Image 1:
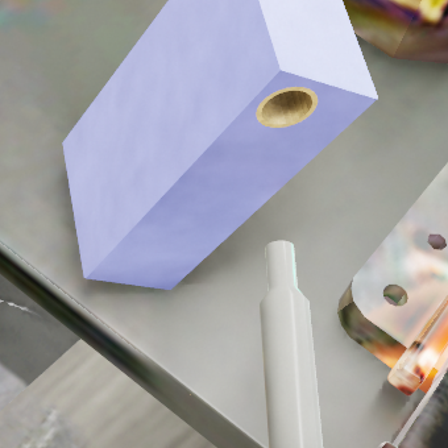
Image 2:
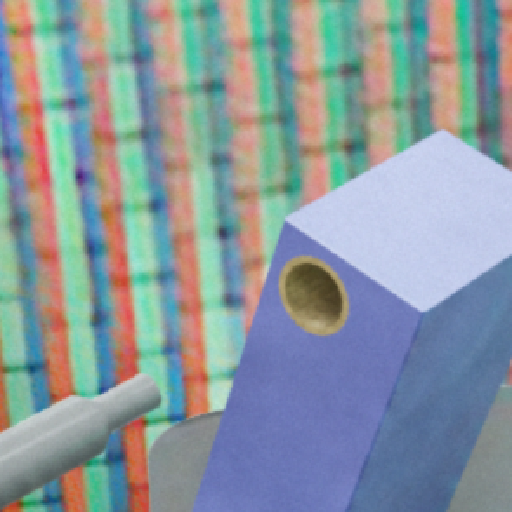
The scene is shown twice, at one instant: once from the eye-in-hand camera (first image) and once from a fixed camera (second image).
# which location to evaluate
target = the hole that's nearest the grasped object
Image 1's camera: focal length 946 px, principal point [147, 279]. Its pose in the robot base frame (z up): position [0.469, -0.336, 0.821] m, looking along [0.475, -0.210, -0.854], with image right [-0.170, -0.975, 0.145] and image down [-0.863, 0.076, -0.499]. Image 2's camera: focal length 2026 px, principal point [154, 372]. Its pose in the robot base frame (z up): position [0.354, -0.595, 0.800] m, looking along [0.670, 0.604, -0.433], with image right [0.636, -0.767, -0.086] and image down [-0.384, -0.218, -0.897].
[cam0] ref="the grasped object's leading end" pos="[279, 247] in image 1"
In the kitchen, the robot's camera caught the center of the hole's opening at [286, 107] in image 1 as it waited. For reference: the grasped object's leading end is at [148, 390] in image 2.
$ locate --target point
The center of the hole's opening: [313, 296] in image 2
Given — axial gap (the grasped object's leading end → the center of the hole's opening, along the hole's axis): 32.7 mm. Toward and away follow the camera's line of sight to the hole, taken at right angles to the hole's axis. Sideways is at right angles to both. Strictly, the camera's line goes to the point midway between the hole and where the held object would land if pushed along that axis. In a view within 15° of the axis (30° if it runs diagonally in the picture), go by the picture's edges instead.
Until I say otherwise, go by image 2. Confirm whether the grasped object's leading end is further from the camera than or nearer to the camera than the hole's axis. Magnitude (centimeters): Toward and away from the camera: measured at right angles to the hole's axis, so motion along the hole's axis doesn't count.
Further, 0.99 cm
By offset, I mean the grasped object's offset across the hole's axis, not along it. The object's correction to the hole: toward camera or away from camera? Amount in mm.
Toward camera, 9.9 mm.
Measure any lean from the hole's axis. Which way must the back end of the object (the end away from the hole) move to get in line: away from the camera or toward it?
Toward it
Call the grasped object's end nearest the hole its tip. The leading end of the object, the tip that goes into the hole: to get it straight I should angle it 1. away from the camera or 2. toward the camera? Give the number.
1
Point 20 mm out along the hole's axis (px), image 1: [309, 181]
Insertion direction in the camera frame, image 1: [-0.17, -0.86, 0.48]
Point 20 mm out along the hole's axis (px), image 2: [238, 341]
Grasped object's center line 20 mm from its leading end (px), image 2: [50, 444]
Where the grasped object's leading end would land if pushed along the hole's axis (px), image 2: [273, 314]
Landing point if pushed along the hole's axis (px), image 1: [245, 124]
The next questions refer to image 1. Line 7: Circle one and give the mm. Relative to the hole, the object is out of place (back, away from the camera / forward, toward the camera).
Back, away from the camera, 1.1 mm
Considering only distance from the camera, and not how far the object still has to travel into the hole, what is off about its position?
It is too far from the camera
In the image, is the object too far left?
Yes
